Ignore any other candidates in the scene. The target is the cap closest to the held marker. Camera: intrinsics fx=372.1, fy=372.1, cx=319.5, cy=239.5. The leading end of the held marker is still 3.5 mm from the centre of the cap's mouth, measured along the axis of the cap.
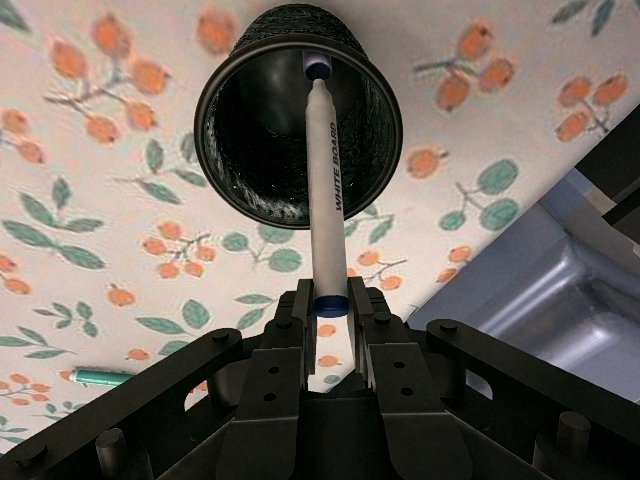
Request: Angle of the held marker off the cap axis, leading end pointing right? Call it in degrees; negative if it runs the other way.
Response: 1
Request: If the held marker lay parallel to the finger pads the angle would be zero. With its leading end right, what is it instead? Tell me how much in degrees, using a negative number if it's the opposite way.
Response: 0
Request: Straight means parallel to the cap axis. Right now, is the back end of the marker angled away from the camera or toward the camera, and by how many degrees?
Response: Toward the camera, 9 degrees
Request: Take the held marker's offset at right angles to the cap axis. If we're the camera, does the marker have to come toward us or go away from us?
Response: away from us
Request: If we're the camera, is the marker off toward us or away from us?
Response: toward us
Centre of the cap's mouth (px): [317, 73]
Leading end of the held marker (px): [318, 75]
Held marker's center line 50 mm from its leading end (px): [322, 147]
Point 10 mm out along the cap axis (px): [319, 88]
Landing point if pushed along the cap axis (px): [318, 70]
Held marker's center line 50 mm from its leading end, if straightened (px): [324, 156]
